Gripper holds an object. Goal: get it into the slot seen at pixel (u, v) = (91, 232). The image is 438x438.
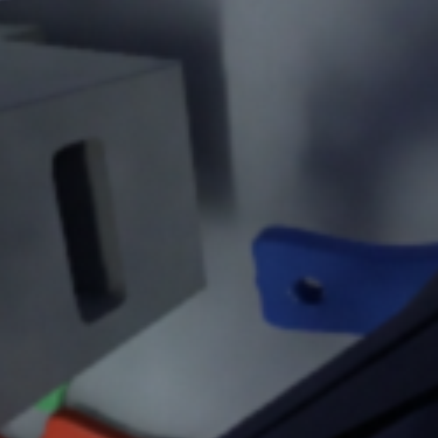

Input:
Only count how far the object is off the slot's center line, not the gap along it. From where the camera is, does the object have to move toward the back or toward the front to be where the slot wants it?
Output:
front

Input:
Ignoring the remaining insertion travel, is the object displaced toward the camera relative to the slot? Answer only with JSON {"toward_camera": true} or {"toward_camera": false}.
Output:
{"toward_camera": false}

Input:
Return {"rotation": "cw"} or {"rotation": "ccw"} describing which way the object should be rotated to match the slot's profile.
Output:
{"rotation": "cw"}

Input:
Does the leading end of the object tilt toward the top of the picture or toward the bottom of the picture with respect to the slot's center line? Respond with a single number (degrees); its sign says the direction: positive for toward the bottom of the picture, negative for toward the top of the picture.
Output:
1.6

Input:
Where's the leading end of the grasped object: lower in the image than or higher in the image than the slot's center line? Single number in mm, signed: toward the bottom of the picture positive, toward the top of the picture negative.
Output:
2.5

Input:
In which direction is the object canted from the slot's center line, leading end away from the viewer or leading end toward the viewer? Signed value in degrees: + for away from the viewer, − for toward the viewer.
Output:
-7.0

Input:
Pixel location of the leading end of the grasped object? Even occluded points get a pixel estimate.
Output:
(258, 275)

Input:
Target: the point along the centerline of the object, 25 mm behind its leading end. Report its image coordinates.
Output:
(380, 292)

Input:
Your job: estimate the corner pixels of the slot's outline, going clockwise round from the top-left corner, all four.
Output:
(47, 151), (101, 133), (128, 301), (81, 330)

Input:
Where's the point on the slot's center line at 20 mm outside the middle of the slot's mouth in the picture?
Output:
(189, 249)

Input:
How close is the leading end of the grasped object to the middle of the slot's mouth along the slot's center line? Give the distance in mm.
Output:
21.4 mm

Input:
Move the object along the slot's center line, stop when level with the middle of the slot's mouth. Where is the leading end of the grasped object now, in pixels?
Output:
(164, 258)

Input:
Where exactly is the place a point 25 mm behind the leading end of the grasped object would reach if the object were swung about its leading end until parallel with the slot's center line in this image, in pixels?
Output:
(375, 295)

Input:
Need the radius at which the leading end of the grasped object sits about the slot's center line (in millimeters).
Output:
21.7 mm
